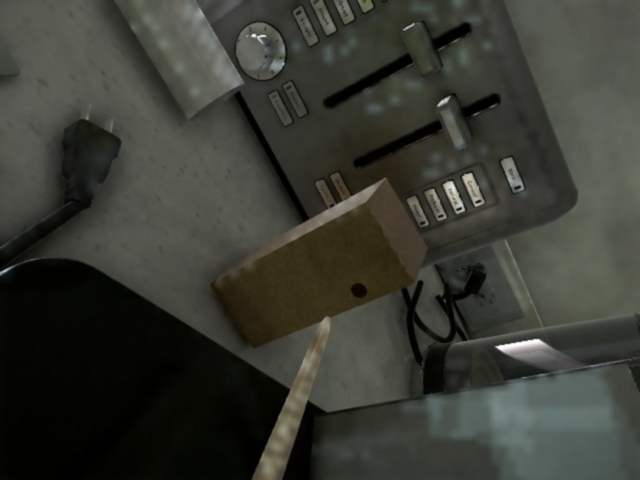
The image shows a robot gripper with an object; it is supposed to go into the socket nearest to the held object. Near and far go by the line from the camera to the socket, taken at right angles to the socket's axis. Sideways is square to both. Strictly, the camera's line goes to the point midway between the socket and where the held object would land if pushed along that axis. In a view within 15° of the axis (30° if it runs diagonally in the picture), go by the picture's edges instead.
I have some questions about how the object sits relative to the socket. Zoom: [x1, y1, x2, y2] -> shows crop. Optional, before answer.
[270, 250, 380, 360]
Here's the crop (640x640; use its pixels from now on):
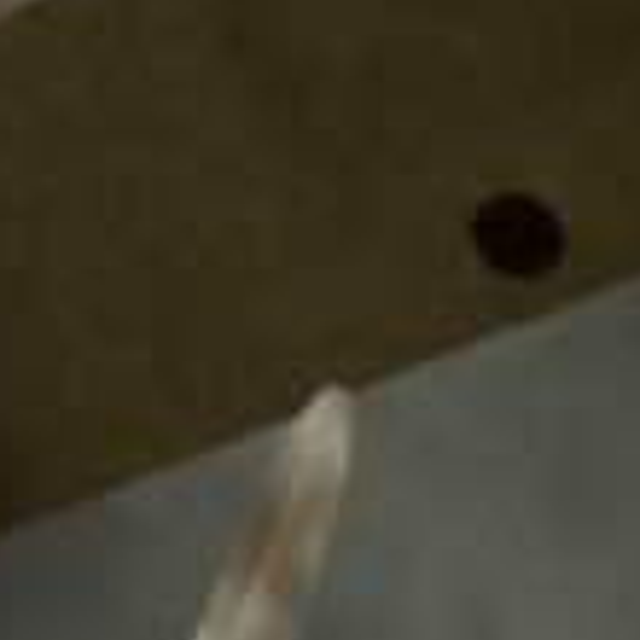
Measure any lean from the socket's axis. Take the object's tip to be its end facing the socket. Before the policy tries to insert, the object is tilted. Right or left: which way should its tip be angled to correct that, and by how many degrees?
Right, 4 degrees
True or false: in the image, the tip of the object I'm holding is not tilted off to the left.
False
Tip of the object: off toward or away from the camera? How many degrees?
Away, 19°
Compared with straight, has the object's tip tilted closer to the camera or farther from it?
Farther from the camera.
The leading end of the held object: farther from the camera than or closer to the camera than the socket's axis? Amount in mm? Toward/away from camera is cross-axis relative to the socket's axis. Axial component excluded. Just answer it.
farther, 2.8 mm
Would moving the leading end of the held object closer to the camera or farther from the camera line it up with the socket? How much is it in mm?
closer, 2.8 mm
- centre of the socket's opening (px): (517, 236)
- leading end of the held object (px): (336, 399)
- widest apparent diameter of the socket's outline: 98 px
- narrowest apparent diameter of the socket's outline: 81 px
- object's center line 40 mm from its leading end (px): (263, 590)
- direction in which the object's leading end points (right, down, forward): [0.13, -0.15, 0.98]
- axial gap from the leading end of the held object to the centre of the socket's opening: 30.0 mm
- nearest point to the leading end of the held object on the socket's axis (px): (415, 415)
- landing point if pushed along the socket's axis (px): (445, 223)
